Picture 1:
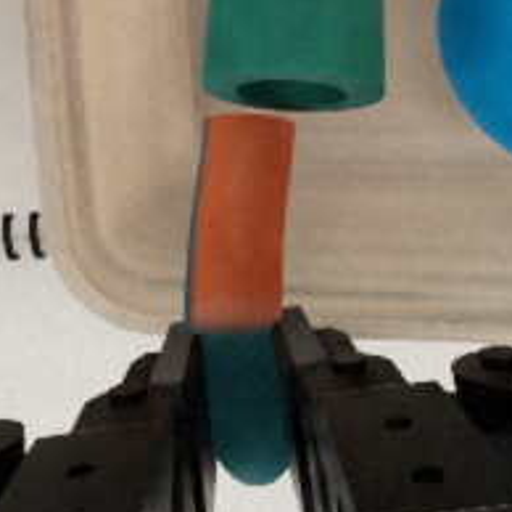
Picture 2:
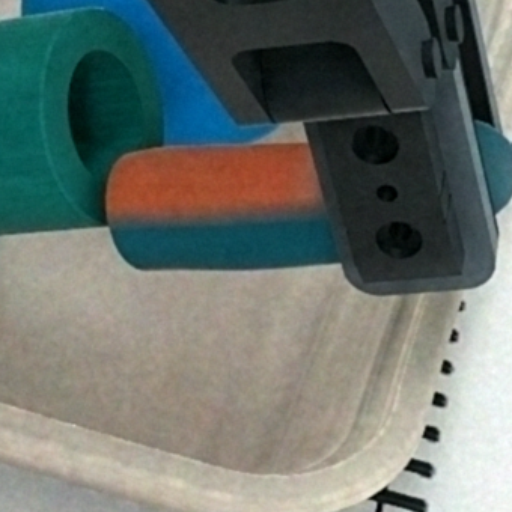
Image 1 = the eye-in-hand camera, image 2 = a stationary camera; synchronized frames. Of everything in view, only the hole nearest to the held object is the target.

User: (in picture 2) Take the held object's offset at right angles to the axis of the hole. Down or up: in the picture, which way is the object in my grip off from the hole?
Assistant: down
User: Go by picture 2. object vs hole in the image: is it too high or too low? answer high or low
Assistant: low
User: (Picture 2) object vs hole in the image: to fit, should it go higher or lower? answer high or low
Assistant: high
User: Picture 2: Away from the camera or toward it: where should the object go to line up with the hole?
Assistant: Toward it
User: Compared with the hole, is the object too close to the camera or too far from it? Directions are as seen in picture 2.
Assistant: Too far
